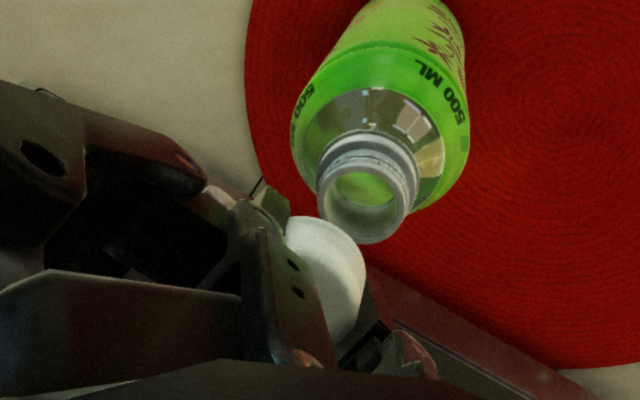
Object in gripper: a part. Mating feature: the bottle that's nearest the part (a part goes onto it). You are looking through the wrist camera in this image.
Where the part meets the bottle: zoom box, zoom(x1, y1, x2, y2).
zoom(180, 90, 430, 340)
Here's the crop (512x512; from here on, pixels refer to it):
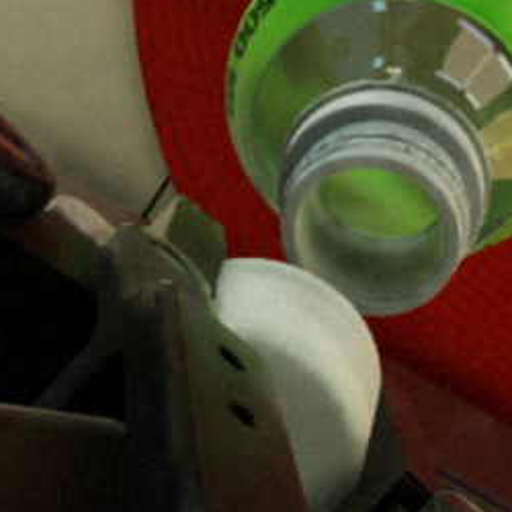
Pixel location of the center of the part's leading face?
(260, 362)
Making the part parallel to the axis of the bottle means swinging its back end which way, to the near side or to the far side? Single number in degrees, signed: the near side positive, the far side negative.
-0.9
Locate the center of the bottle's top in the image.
(369, 238)
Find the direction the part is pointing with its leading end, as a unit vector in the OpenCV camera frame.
[0.17, -0.42, 0.89]
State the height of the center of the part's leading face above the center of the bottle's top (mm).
27.8 mm
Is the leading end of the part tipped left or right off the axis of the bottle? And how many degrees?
Left, 0.1°
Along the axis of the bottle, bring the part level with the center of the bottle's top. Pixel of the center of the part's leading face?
(299, 259)
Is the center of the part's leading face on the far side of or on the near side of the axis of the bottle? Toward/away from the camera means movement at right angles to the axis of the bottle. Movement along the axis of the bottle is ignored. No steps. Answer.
Far side
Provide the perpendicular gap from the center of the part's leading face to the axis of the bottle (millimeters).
10.7 mm
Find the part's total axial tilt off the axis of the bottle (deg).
0.9°
